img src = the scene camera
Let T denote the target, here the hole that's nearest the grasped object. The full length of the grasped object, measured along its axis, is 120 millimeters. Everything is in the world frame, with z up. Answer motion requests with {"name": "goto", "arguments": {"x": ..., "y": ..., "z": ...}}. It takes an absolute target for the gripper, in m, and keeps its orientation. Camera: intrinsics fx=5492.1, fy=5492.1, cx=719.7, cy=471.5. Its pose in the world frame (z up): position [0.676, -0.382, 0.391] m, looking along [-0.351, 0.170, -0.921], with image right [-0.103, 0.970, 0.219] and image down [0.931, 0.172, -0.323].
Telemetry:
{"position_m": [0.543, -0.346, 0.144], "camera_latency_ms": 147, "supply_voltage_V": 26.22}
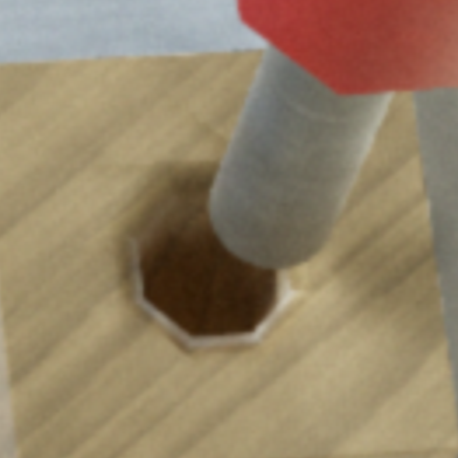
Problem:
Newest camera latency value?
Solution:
147 ms
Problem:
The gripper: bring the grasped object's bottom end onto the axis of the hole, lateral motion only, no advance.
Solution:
{"name": "goto", "arguments": {"x": 0.544, "y": -0.349, "z": 0.144}}
